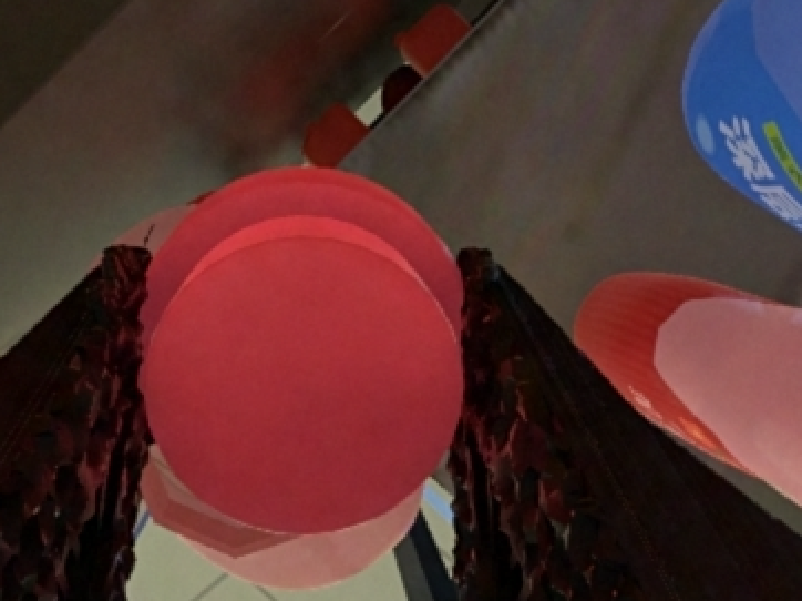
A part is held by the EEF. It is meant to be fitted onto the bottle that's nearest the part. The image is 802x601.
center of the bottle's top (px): (237, 451)
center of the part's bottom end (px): (302, 325)
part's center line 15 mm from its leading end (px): (303, 359)
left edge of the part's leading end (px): (143, 322)
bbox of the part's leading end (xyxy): [144, 166, 460, 471]
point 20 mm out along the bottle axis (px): (226, 499)
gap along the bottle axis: 13 mm
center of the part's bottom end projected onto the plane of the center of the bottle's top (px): (301, 311)
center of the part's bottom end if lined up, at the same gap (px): (230, 481)
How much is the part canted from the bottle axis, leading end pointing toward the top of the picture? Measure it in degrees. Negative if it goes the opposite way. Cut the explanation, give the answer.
5
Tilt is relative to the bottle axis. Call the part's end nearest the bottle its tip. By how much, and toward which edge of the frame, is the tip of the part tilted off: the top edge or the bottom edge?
5° toward the top edge
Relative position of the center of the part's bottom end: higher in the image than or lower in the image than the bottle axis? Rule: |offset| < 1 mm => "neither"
higher
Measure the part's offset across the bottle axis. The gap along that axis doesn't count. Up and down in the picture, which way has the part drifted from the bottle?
Up
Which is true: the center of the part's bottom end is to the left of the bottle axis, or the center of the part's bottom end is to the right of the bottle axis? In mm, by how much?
8 mm right
